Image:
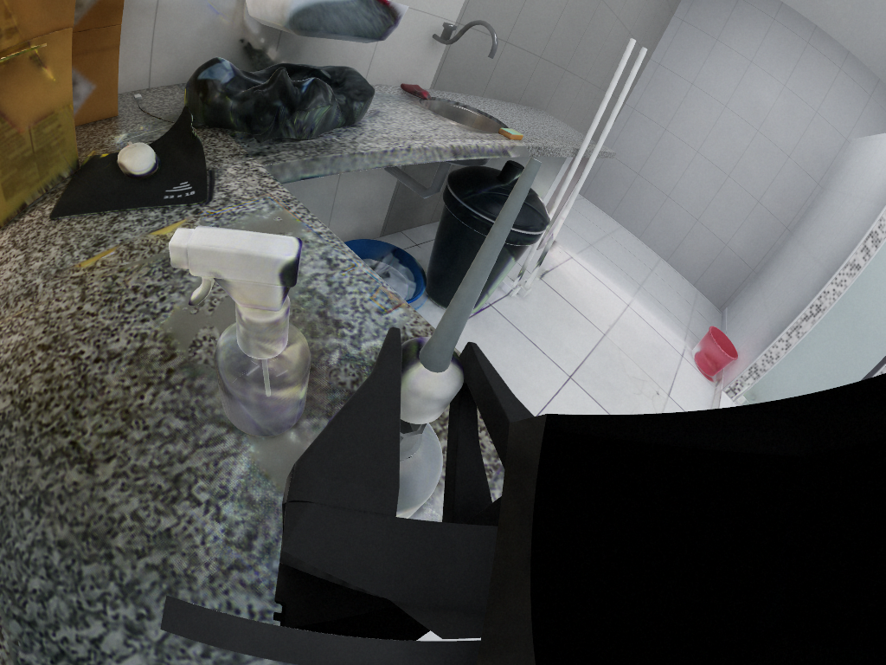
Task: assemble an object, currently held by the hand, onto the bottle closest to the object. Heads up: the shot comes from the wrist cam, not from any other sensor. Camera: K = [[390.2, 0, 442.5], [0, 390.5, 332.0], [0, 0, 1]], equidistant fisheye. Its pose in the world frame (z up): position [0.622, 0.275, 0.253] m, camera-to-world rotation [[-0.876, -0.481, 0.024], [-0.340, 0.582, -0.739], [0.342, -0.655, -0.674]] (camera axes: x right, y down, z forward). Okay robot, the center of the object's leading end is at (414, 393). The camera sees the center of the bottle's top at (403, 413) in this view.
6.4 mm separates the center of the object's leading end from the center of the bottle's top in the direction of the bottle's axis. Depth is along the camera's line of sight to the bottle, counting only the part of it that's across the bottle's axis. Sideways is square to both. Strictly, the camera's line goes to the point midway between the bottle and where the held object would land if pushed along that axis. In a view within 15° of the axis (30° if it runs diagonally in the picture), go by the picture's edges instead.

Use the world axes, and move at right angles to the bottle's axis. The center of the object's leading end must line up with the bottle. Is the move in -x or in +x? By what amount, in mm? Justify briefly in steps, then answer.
Move right ≈ -0.1 mm, along [-1.00, -0.02, 0.00]
Move away from the camera ≈ -5.8 mm, along [0.02, -1.00, 0.00]
x: -0.1 × -1.0 + -5.8 × 0.02 = 0.0 mm
=> 0.0 mm

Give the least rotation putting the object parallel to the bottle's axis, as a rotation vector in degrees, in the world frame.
[3, 1, 0]

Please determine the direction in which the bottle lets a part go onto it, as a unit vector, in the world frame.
[0.00, 0.00, -1.00]

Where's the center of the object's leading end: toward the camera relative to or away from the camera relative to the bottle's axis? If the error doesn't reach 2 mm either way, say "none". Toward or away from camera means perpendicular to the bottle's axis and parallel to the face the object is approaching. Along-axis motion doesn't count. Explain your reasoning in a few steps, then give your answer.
Bottom at (414, 393), bottle at (403, 413)
Gap along the axis ≈ 6.4 mm
Pushed straight on, it lands at (409, 402)
Its miss has a component of 12.4 px away from the camera
Scale that way ≈ 2.14 px/mm
Offset = 12.4 / 2.14 = 5.8 mm
=> away

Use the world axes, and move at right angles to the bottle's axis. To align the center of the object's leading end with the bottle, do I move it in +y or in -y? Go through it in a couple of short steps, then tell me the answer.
Move right ≈ -0.1 mm, along [-1.00, -0.02, 0.00]
Move away from the camera ≈ -5.8 mm, along [0.02, -1.00, 0.00]
y: -0.1 × -0.02 + -5.8 × -1.0 = 5.8 mm
=> +y

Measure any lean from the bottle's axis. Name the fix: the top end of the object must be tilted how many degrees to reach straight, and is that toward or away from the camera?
3 degrees away from the camera

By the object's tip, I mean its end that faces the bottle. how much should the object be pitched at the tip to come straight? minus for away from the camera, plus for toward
+3°
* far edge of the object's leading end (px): (427, 370)
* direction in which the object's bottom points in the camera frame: [-0.34, 0.61, 0.72]
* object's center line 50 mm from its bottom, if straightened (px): (466, 296)
